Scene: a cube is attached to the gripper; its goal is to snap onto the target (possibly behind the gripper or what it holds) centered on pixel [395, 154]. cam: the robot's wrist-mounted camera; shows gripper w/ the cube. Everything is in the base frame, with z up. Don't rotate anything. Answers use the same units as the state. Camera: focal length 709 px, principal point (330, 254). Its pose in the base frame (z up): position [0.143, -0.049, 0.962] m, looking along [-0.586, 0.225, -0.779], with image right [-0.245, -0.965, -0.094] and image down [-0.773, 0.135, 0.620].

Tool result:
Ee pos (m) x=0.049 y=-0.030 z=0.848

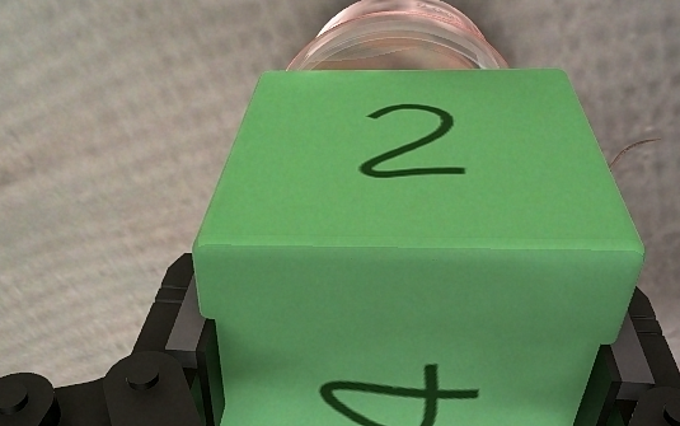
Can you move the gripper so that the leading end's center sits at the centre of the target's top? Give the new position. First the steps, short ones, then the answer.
Now at x=0.049 y=-0.030 z=0.848
Move by x=-0.010 y=0.004 z=-0.041
x: 0.049 - 0.010 = 0.039
y: -0.030 + 0.004 = -0.026
z: 0.848 - 0.041 = 0.807
So: x=0.039 y=-0.026 z=0.807
